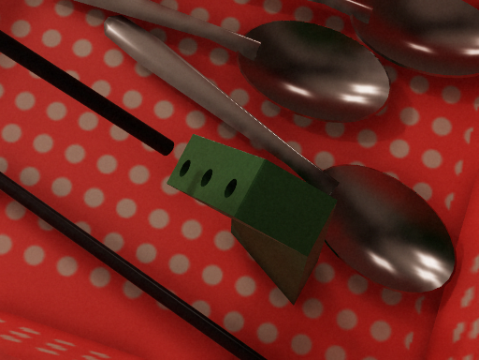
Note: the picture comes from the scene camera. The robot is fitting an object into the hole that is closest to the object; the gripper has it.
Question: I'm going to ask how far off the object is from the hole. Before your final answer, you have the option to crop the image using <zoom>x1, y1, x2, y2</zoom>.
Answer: <zoom>100, 100, 240, 240</zoom>
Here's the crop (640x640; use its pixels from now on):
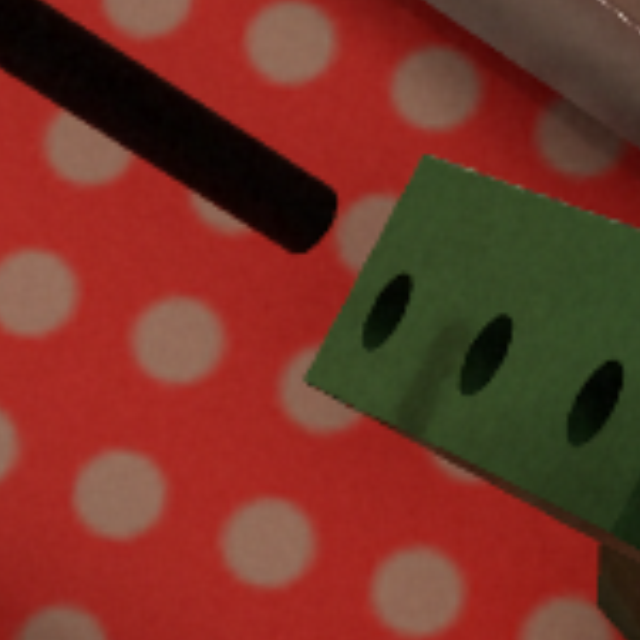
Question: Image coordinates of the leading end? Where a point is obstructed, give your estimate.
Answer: (313, 222)
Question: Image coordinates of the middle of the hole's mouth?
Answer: (485, 355)
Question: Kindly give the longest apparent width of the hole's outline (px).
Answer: 92
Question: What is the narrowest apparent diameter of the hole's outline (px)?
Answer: 35
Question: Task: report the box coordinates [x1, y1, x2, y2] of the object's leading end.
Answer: [287, 187, 340, 256]
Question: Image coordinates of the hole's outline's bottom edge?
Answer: (463, 395)
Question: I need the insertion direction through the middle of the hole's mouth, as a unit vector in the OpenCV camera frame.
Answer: [0.80, 0.45, 0.41]
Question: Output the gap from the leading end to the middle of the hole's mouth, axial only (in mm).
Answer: 13.7
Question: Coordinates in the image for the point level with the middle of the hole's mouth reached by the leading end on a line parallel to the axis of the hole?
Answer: (475, 312)
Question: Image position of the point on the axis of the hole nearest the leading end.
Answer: (322, 264)
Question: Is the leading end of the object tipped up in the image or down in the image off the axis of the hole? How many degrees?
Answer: 3° down
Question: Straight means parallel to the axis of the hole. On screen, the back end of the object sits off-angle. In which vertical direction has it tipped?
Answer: Up
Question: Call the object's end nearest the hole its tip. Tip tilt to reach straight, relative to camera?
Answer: 8° toward the camera.
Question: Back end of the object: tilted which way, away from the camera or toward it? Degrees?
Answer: Toward the camera, 8°
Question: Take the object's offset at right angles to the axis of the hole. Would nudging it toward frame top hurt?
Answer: Yes
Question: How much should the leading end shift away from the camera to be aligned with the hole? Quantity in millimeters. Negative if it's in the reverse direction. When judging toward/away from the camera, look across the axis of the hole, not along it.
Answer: -5.4
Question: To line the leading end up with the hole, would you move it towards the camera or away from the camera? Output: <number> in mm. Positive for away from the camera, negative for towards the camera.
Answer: -5.4
